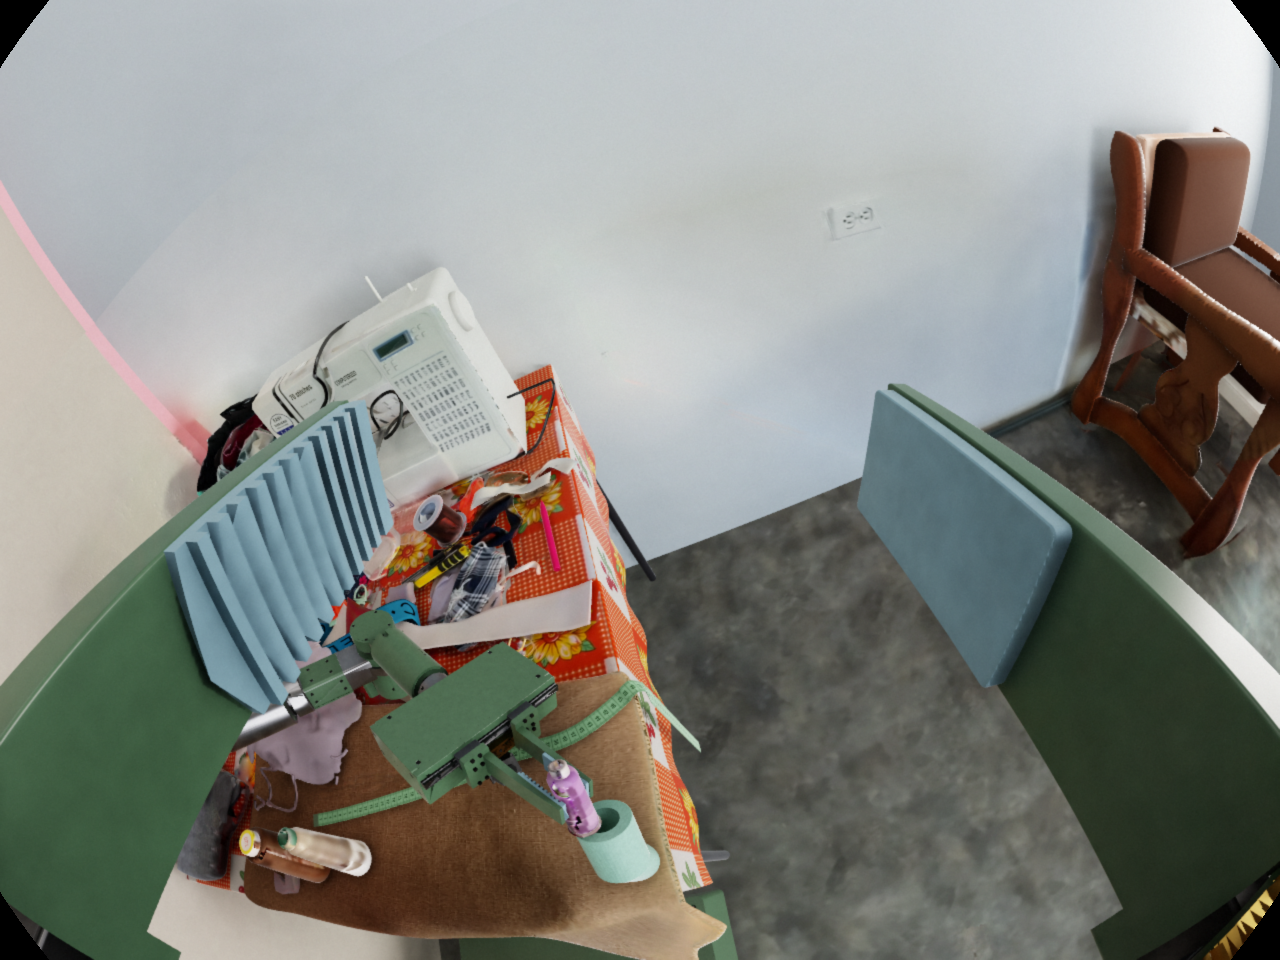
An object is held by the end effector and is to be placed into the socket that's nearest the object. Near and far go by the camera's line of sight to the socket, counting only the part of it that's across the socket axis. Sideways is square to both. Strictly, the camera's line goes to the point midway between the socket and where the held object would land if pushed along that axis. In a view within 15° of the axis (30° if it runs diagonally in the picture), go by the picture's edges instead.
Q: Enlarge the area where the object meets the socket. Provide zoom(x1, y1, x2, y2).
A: zoom(520, 710, 670, 860)
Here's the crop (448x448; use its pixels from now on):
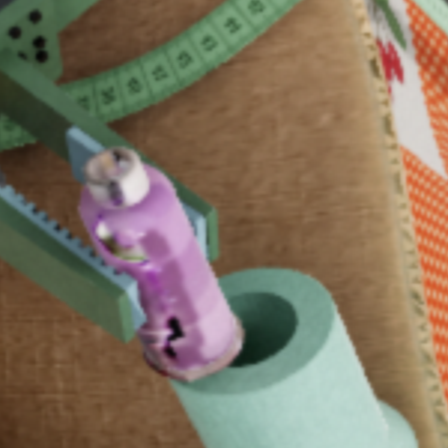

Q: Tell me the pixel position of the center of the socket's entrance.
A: (245, 329)

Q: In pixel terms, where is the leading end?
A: (194, 344)

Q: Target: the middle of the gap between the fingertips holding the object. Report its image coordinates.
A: (168, 275)

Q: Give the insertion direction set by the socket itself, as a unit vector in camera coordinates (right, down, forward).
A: [0.26, 0.95, 0.16]

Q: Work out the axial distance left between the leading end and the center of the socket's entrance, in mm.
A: 1.4

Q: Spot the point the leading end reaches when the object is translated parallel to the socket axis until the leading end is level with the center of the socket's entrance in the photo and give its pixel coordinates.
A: (195, 347)

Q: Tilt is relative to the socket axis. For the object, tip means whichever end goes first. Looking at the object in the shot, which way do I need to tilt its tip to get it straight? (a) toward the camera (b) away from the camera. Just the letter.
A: a

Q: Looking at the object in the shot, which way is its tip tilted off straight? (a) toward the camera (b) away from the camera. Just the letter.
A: b

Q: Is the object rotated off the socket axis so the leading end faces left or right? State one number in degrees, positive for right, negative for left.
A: -2

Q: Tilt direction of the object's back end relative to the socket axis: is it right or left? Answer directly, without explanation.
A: right

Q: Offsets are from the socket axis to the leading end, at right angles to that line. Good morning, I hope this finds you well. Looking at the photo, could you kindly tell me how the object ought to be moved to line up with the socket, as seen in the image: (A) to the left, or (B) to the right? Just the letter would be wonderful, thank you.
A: B

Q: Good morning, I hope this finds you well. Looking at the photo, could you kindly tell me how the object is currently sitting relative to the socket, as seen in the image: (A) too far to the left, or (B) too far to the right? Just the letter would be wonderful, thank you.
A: A
